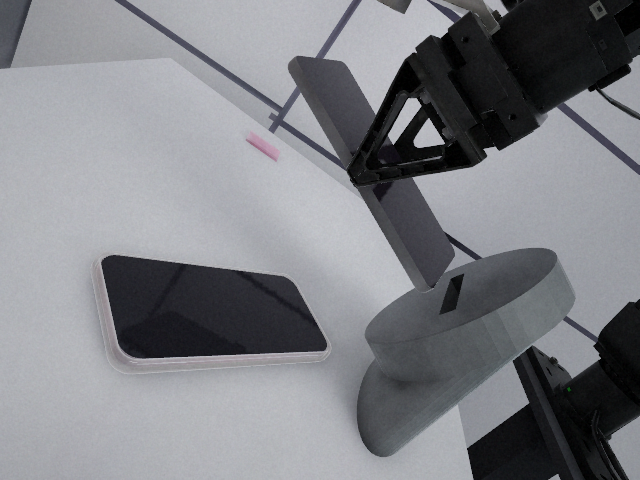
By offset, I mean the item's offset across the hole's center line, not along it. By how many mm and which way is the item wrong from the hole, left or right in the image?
2 mm left
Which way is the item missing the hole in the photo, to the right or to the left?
It's missing it to the left.
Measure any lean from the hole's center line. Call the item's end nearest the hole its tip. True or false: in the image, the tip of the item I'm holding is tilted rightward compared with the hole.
True
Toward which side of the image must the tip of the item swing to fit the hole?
Left
